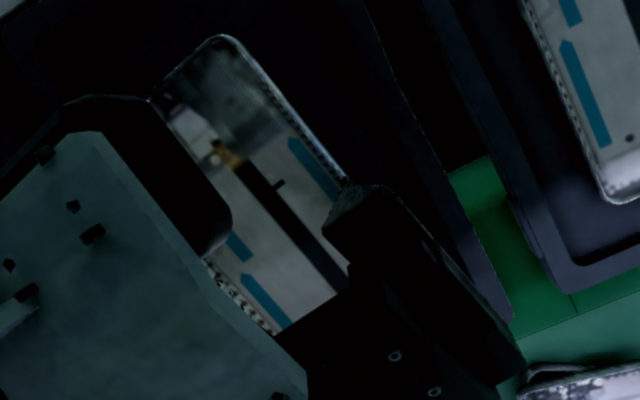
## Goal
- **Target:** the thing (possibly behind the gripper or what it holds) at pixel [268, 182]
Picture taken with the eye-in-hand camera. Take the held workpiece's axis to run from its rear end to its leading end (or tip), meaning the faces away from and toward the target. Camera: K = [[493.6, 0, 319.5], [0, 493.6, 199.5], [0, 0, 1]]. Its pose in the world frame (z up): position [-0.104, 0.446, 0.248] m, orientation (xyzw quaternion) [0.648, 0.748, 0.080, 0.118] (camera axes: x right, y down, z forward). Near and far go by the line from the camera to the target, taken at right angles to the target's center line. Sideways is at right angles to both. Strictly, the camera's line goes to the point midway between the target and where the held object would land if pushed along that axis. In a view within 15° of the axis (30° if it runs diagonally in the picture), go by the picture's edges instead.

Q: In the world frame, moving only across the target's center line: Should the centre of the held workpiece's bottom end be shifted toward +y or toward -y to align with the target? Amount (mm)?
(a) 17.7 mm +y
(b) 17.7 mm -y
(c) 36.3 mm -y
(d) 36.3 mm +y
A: b
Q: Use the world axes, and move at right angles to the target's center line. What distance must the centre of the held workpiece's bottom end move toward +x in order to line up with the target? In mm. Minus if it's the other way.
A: -13.9
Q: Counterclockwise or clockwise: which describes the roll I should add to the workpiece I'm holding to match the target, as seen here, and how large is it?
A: Clockwise, 9.9°.
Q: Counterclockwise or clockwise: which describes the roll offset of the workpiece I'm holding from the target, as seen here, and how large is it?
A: Counterclockwise, 9.9°.
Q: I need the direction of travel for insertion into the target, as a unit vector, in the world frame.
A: [0.00, 0.00, -1.00]
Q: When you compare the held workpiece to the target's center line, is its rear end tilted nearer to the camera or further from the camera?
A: further
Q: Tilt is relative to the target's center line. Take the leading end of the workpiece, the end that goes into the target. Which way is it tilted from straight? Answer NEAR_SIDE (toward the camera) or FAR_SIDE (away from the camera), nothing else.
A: NEAR_SIDE
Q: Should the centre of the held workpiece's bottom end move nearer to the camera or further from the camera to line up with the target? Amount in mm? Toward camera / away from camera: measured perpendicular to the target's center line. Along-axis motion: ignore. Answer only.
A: 7.1 mm nearer
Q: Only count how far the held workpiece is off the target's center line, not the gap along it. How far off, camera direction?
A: 7.1 mm too far from the camera.
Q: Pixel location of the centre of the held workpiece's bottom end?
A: [290, 240]
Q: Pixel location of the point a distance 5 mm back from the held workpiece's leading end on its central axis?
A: [288, 245]
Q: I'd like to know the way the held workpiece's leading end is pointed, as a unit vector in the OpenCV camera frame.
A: [0.10, -0.32, 0.94]
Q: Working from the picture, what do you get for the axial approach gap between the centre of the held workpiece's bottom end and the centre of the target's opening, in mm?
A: 38.7
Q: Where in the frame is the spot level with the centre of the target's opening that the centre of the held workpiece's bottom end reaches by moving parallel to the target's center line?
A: [300, 214]
